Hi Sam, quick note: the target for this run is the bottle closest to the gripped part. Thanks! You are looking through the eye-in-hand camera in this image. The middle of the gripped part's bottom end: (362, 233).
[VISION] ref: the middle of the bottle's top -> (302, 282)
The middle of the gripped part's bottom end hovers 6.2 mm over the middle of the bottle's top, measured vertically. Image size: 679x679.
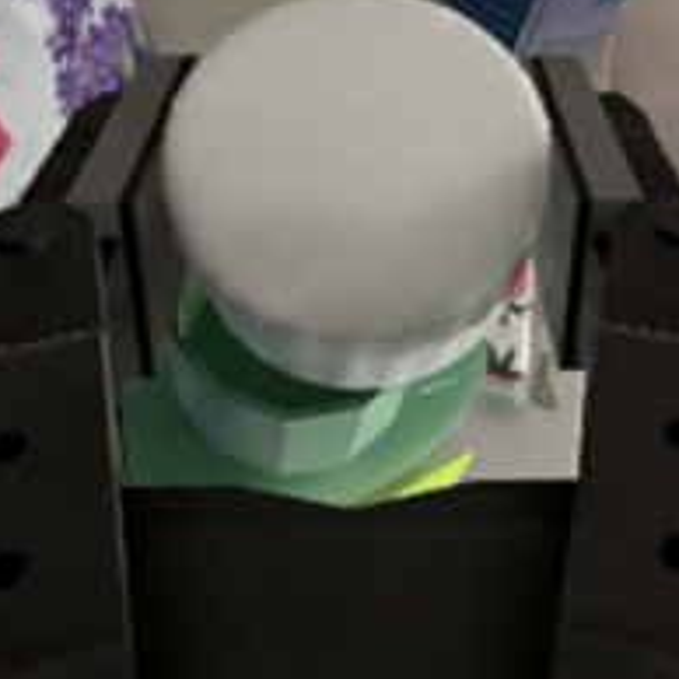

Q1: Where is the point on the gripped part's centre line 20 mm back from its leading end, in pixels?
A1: (362, 188)
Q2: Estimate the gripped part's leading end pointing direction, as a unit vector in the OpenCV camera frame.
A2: [-0.06, 0.40, 0.92]
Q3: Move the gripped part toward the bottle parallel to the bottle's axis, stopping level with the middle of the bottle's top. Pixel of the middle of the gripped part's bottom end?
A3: (358, 252)
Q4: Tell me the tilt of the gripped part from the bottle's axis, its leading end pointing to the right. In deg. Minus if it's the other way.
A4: 4.1
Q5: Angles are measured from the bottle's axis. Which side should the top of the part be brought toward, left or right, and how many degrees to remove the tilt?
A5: Right, 4.1°
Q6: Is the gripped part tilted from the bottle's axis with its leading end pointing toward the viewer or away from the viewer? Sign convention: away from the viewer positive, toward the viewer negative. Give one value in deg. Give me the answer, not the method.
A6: 11.0
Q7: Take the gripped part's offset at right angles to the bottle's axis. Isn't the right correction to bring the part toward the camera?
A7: Yes
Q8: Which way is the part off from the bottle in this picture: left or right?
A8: right
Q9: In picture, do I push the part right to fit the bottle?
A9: No
